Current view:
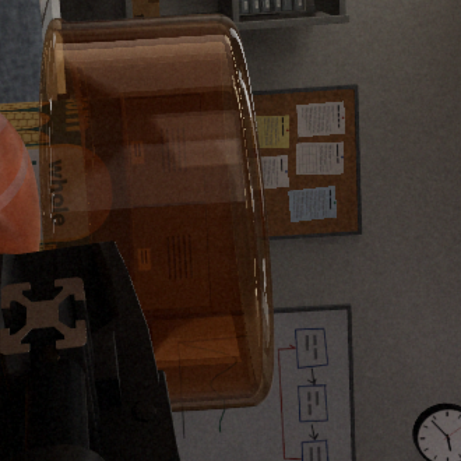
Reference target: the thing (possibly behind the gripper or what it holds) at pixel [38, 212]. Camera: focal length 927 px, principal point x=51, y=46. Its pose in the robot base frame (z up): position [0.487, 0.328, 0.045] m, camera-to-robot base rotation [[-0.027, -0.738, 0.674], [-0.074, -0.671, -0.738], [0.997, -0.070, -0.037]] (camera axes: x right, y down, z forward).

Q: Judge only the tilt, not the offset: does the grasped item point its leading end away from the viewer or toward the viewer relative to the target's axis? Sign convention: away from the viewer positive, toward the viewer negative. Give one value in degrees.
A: 5

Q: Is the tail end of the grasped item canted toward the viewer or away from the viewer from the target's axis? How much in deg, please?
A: Toward, 5 degrees

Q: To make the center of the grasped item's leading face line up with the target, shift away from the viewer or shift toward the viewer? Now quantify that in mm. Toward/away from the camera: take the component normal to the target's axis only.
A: Unclear from this view: probably between 14.0 mm toward and 7.0 mm away. I'd look again from closer, or from another side.

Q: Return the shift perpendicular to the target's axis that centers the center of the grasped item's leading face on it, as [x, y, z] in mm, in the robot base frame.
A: [1.5, -1.6, 0.0]

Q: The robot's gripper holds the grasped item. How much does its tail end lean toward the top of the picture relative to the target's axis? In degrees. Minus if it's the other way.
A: 0

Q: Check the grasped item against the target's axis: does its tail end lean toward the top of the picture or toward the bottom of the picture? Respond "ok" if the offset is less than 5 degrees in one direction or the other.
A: ok

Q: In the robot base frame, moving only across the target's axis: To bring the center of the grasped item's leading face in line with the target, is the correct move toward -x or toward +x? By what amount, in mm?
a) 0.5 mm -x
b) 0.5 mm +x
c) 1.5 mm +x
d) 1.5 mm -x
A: c

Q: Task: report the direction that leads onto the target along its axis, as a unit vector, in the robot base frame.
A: [0.00, 0.00, -1.00]

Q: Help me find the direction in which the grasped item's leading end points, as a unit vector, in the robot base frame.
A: [0.05, -0.07, -1.00]

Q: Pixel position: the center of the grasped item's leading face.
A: x=69, y=212

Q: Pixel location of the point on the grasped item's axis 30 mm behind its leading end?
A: x=209, y=204

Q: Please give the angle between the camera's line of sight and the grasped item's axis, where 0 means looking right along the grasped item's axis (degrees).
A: 83 degrees

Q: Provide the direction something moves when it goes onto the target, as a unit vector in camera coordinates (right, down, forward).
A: [-1.00, 0.07, 0.04]

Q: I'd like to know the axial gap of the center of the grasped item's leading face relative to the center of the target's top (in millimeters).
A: 6.7 mm

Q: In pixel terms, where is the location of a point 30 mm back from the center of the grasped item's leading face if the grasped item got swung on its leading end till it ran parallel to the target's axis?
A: x=208, y=203

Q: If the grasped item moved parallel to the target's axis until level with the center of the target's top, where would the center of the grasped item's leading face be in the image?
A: x=38, y=214
